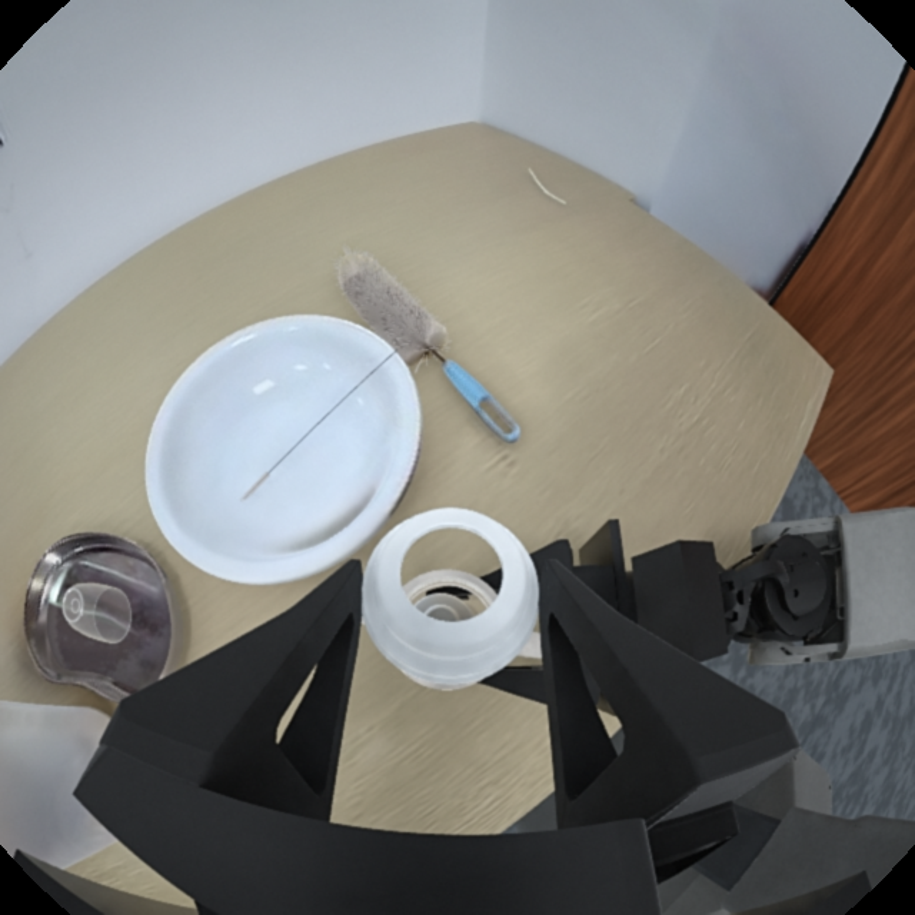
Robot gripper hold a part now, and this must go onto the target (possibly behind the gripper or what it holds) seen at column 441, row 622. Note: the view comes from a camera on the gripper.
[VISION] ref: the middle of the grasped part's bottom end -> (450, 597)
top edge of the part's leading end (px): (450, 518)
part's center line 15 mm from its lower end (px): (451, 581)
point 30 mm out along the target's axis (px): (441, 615)
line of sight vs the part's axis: 15 degrees
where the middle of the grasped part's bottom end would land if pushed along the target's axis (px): (449, 600)
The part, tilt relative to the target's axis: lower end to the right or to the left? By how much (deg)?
0 degrees
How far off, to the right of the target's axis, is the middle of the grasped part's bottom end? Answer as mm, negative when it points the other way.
+2.6
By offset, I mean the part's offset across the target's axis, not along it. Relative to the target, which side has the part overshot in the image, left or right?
Right
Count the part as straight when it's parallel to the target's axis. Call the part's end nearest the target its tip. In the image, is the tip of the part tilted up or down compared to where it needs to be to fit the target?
down
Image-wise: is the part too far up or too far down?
Too far up
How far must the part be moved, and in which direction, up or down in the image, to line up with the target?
6.9 mm down
